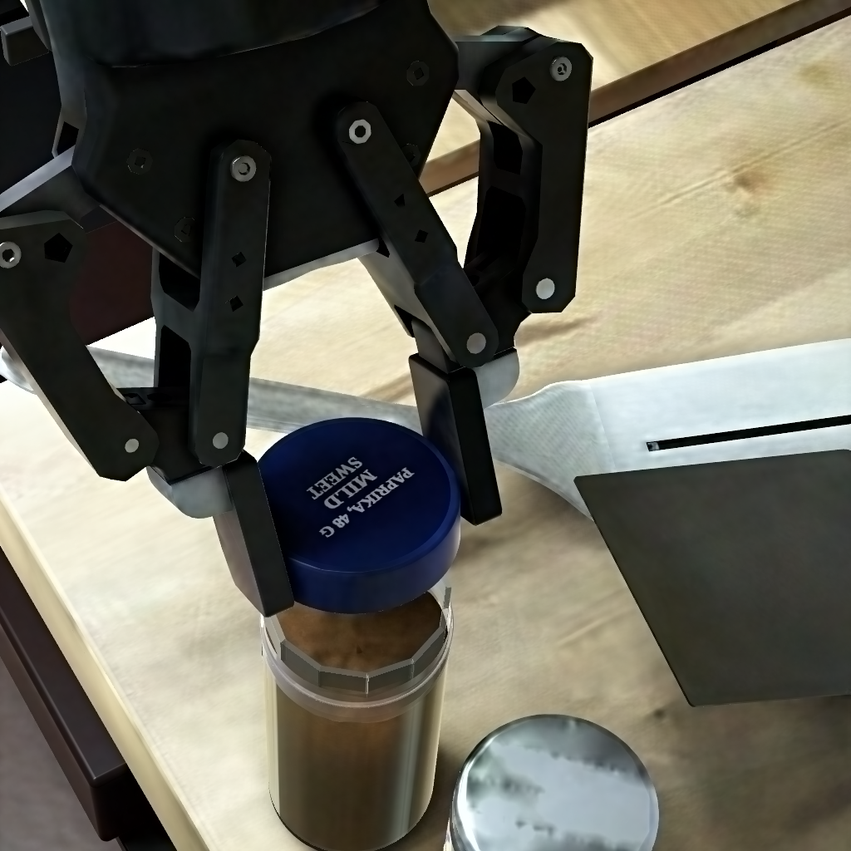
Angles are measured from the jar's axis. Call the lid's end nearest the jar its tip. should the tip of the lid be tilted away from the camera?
yes
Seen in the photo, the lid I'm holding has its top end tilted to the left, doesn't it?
Yes
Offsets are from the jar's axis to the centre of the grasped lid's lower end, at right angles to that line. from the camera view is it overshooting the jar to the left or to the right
to the left
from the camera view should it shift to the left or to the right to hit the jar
to the right
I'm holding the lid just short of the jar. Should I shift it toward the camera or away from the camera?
I should shift it toward the camera.
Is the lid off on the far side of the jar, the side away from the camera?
Yes
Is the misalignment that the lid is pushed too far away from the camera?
Yes
